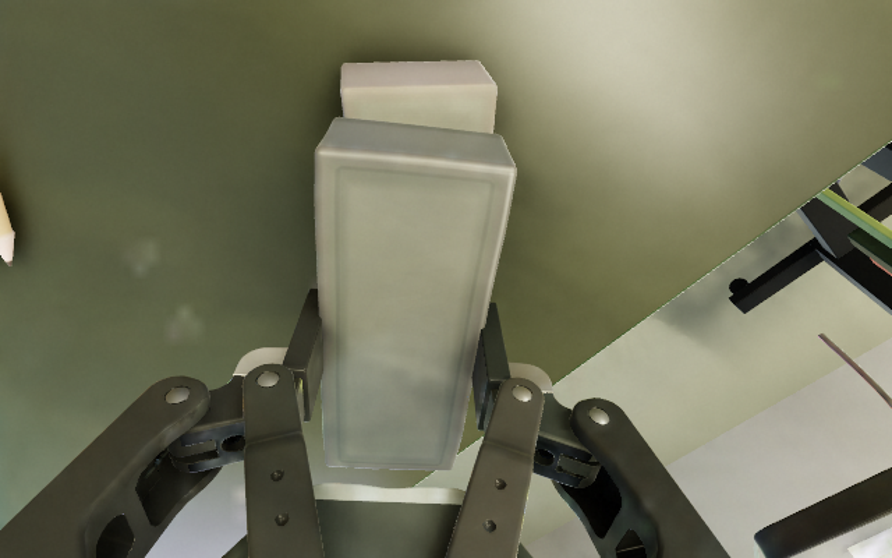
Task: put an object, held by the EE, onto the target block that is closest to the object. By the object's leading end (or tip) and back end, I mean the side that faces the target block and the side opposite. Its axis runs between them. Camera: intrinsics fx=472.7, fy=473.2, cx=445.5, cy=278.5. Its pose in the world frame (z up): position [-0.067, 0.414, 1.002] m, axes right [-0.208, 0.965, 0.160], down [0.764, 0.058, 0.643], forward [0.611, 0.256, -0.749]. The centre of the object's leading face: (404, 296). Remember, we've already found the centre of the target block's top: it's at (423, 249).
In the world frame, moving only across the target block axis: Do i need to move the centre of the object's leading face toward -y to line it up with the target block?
No
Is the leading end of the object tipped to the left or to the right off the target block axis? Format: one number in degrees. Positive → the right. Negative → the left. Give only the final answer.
6
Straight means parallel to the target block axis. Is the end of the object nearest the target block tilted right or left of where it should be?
right
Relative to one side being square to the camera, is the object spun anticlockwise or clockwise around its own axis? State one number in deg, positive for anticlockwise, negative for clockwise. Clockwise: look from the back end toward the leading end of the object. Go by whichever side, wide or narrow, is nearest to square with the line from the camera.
-2
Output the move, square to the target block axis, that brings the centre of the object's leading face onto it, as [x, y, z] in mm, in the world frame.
[-8.0, 8.1, 0.0]
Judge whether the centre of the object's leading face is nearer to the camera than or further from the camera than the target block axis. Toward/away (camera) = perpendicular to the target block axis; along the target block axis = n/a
Further
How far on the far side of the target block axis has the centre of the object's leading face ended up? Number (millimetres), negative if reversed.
5.3
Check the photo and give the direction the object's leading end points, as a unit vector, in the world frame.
[0.09, 0.14, -0.99]
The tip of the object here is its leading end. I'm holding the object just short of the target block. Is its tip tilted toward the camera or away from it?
Away from the camera.
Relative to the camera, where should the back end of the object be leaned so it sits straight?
Away from the camera
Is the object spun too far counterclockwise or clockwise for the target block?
Clockwise
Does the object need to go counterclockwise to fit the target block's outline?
Yes
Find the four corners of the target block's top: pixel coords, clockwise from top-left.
(341, 89), (500, 85), (473, 348), (371, 359)
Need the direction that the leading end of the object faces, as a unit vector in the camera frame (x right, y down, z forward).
[-0.04, -0.56, 0.83]
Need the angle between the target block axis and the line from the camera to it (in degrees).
37°
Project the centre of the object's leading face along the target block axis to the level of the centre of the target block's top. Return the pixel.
(399, 264)
